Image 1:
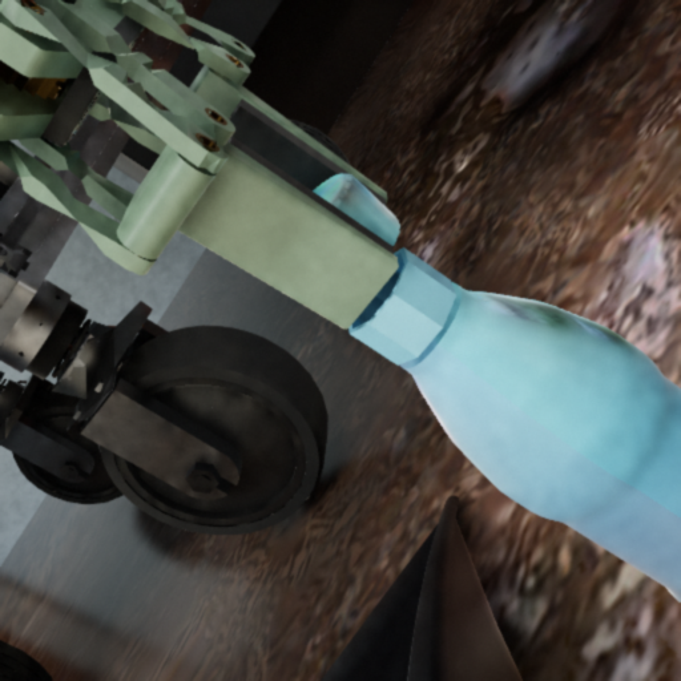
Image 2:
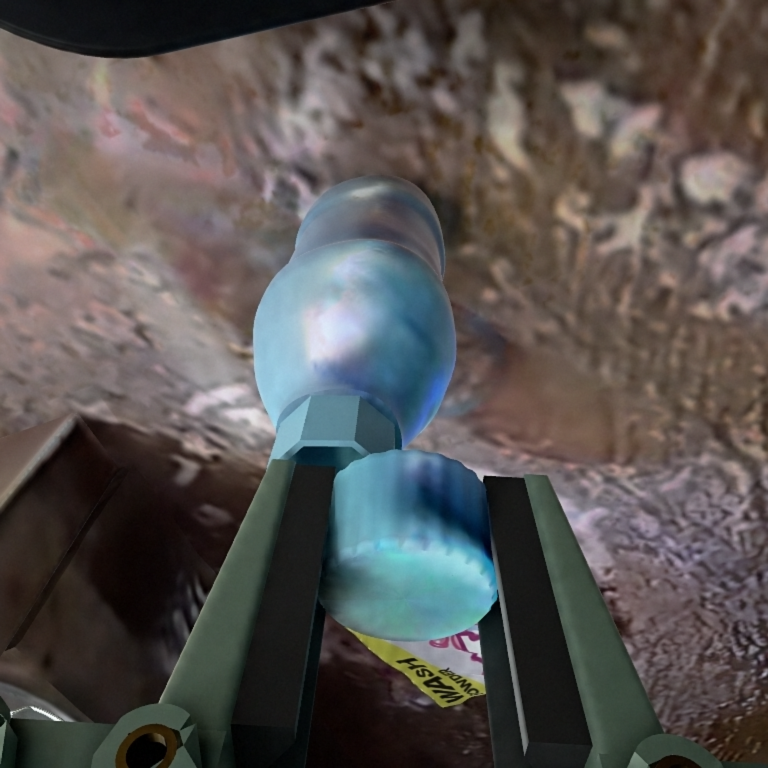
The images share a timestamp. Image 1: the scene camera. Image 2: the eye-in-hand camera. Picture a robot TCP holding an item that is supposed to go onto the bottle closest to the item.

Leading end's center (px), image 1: (358, 261)
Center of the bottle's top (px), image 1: (376, 290)
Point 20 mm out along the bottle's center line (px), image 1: (314, 248)
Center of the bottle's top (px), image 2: (330, 491)
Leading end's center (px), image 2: (407, 505)
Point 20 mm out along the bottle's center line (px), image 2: (318, 568)
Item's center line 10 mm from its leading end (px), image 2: (406, 550)
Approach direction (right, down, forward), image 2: [0.03, -0.51, 0.86]
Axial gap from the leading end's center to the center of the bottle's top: 4.4 mm
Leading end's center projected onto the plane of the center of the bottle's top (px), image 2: (407, 490)
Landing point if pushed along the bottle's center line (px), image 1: (371, 270)
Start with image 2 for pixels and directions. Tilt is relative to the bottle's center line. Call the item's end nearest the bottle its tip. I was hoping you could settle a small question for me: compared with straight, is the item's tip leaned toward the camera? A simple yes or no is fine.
Yes
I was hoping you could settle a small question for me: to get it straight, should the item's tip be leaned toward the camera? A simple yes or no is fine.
No
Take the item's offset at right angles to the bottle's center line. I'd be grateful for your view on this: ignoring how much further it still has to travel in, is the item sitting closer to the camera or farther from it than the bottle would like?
closer
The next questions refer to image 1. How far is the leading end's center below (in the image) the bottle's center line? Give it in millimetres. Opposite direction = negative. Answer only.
-3.5
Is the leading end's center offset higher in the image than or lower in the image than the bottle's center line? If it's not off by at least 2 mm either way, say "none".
Higher
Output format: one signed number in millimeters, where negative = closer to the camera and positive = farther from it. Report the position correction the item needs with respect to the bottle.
-14.7
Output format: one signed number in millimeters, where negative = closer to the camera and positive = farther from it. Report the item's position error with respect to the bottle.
14.7
